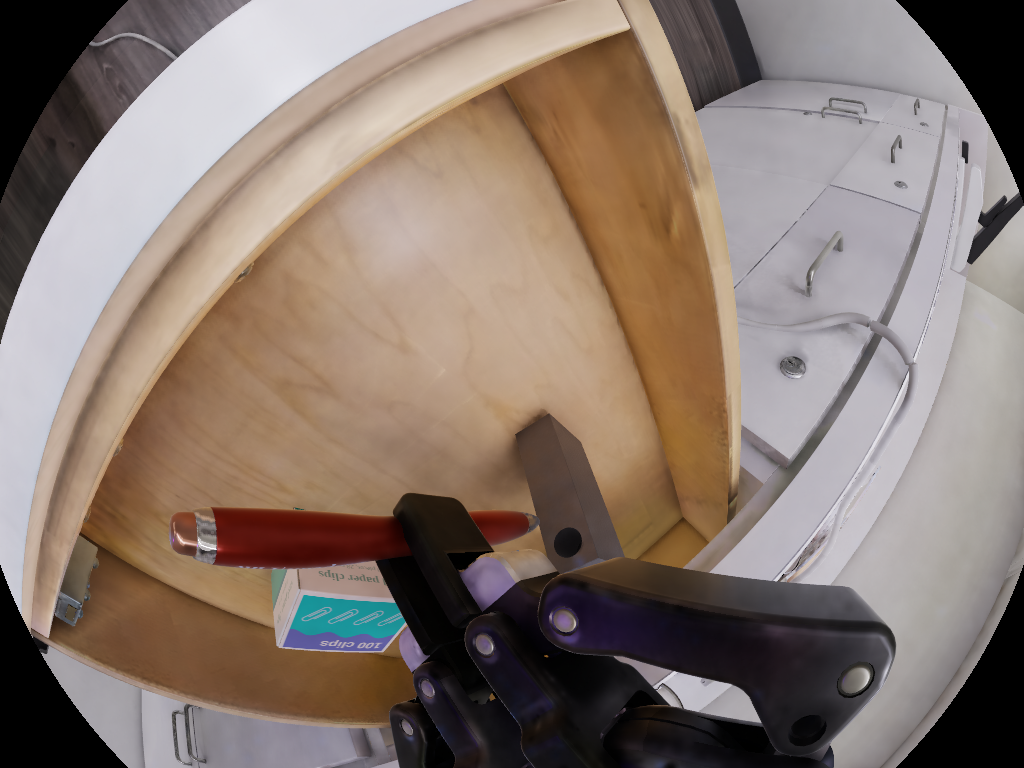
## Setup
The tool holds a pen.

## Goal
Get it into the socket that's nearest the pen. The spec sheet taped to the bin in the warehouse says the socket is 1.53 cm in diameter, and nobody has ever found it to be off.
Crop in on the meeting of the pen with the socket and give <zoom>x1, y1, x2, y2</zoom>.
<zoom>480, 440, 630, 590</zoom>
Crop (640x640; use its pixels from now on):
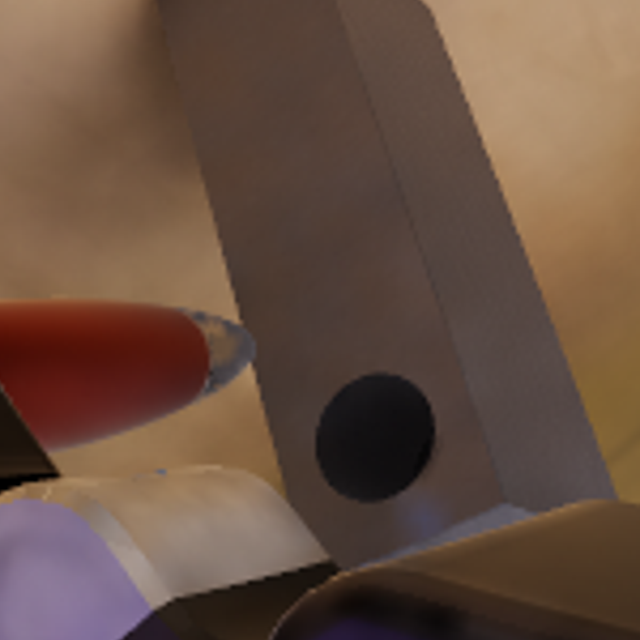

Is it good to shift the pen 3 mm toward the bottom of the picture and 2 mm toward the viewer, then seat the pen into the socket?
Not yet. Swing the pen's rear end 15° toward the top of the picture and 12° away from the viewer, pivoting on its leading end. Then make that move, and push it straight in.
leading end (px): (240, 347)
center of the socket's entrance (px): (374, 437)
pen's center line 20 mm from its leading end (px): (138, 361)
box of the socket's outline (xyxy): [315, 373, 434, 502]
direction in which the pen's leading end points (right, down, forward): [0.51, 0.25, 0.82]
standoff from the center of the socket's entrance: 28 mm
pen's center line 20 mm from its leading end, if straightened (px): (124, 294)
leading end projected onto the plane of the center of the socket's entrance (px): (368, 404)
